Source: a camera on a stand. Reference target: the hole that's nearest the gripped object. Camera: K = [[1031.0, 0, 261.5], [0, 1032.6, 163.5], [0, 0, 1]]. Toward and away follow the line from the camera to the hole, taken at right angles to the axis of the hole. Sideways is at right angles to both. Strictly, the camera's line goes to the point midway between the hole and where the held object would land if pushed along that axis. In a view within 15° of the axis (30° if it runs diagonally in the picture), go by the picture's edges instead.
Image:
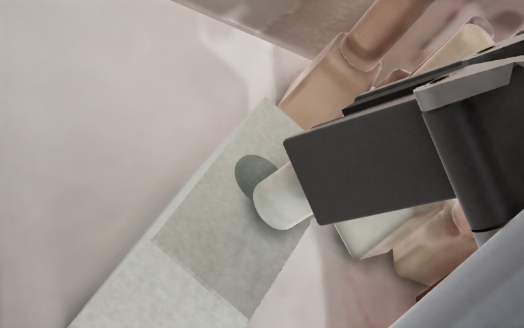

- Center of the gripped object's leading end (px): (271, 207)
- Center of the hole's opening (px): (261, 180)
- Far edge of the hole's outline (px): (276, 166)
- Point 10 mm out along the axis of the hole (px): (280, 161)
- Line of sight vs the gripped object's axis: 46°
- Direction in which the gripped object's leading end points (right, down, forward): [-0.59, 0.43, 0.68]
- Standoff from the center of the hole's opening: 1.0 mm
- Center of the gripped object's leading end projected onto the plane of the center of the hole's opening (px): (269, 209)
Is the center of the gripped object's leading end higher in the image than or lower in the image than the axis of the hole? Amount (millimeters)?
Lower, 7.4 mm
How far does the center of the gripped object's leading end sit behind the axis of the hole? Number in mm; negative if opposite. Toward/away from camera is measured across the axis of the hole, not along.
-5.5
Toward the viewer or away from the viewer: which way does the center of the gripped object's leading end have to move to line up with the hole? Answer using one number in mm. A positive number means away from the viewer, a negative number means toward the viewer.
+5.5
